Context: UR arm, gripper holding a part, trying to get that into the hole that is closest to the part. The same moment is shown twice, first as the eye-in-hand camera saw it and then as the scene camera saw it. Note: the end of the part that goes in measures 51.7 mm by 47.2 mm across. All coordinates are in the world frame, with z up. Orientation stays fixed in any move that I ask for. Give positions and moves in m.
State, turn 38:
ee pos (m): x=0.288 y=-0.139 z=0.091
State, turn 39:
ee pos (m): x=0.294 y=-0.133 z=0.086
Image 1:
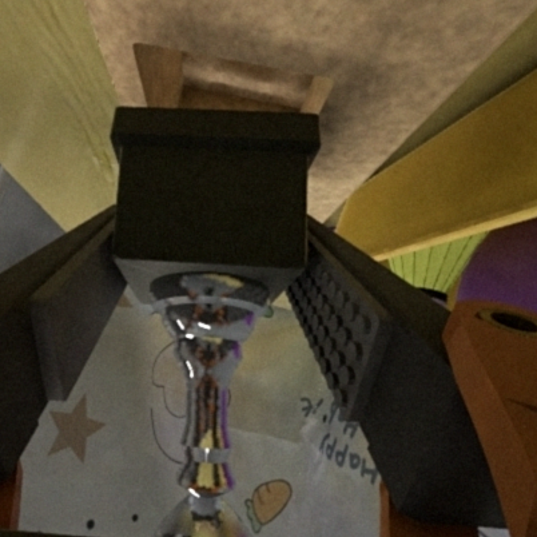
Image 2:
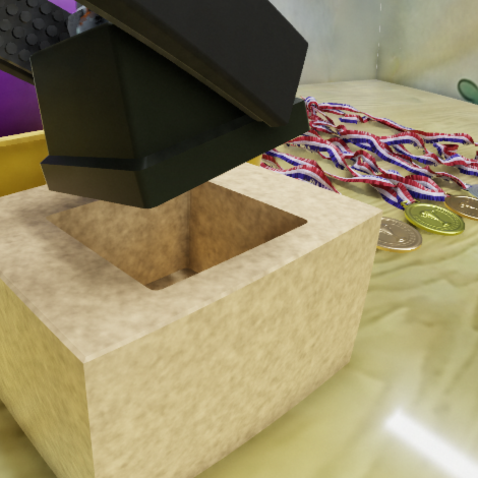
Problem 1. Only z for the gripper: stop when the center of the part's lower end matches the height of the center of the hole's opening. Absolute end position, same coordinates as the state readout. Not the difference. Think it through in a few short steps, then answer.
Now at x=0.294 y=-0.133 z=0.086
Move by x=0.000 y=0.000 z=-0.016
x: 0.294 + 0.000 = 0.294
y: -0.133 + 0.000 = -0.133
z: 0.086 - 0.016 = 0.070
Answer: x=0.294 y=-0.133 z=0.070

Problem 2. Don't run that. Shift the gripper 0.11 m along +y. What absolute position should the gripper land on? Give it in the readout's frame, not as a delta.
x=0.294 y=-0.023 z=0.086
